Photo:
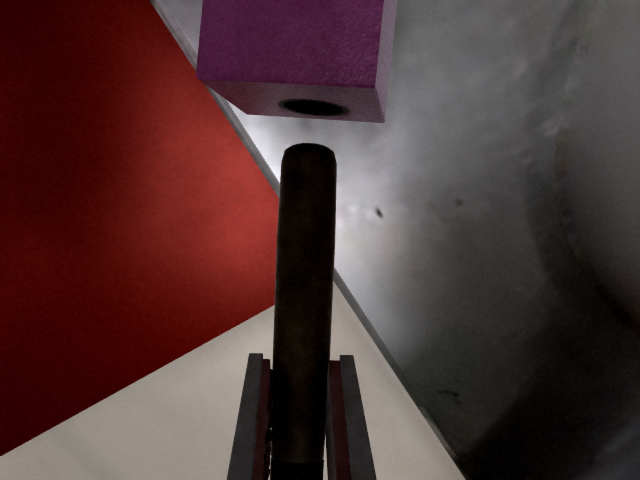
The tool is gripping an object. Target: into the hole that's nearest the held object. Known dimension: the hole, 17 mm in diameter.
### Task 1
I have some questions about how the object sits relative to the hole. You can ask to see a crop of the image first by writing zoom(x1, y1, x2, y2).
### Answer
zoom(140, 40, 490, 390)
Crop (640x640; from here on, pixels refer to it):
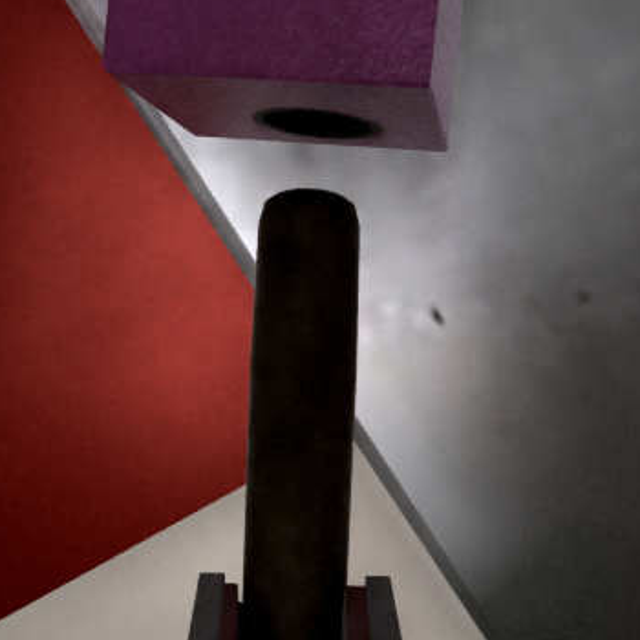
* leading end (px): [310, 201]
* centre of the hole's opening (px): [317, 124]
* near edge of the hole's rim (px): [319, 111]
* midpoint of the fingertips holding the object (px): [292, 631]
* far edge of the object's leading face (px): [309, 216]
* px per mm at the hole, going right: 6.5
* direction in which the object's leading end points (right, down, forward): [0.03, -0.98, 0.17]
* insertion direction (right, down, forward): [0.10, -0.99, -0.02]
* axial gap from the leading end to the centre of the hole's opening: 11.4 mm
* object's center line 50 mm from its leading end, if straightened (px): [279, 515]
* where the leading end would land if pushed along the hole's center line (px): [317, 129]

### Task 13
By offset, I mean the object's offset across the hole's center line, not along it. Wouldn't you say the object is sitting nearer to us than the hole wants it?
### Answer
No

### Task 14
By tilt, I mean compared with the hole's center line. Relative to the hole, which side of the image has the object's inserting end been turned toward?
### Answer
Left

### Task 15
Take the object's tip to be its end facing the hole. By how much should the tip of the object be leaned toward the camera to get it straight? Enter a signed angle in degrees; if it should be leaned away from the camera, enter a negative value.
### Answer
11°

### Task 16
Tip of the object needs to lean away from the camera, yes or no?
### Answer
No
